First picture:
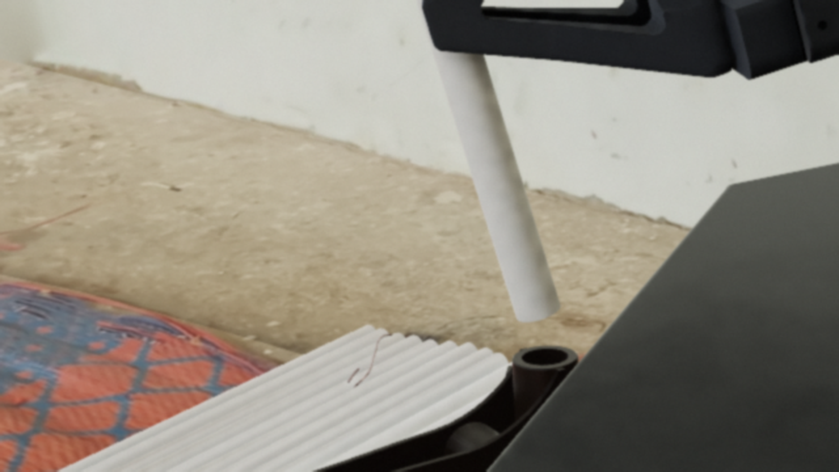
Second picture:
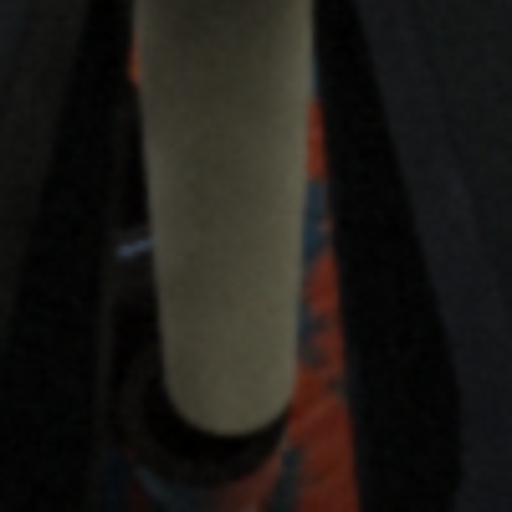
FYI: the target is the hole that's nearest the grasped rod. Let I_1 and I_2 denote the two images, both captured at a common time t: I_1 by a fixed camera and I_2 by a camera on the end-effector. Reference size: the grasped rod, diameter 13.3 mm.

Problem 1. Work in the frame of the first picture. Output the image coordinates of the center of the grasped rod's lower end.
[538, 311]

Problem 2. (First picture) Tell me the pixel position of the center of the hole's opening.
[545, 357]

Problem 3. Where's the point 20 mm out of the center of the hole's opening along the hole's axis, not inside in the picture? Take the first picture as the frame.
[540, 292]

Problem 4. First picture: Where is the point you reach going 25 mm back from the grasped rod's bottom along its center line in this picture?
[514, 233]

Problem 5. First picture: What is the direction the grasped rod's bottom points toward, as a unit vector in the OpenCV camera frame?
[0.30, 0.91, 0.30]

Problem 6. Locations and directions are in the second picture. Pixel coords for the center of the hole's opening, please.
[202, 407]

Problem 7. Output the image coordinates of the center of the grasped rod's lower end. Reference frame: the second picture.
[230, 379]

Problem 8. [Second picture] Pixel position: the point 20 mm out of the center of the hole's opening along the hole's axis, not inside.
[198, 372]

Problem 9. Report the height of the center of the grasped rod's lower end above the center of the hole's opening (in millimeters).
13.0

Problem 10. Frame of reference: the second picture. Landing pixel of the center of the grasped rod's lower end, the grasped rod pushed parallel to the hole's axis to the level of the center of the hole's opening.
[231, 401]

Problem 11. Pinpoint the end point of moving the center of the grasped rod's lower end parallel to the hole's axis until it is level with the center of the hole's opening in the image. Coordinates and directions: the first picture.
[541, 353]

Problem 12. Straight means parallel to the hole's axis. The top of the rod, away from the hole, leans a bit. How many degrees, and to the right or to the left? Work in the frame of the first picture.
13° to the left

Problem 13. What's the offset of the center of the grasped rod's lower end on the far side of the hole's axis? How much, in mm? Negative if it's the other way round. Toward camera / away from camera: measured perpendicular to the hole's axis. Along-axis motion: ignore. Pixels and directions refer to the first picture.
+3.0

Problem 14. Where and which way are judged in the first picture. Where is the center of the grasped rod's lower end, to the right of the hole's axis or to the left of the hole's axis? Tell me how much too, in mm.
1.0 mm left

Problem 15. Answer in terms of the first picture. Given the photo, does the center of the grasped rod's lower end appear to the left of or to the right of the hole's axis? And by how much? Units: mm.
1.0 mm left

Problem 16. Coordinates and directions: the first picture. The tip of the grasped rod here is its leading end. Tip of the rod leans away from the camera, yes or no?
Yes

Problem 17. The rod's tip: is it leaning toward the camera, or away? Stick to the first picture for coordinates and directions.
away

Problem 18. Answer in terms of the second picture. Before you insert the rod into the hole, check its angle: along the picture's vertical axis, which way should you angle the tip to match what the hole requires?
Up

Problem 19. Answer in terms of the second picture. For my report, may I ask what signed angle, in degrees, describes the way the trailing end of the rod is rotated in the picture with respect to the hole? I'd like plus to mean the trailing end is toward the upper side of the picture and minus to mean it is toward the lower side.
+13°
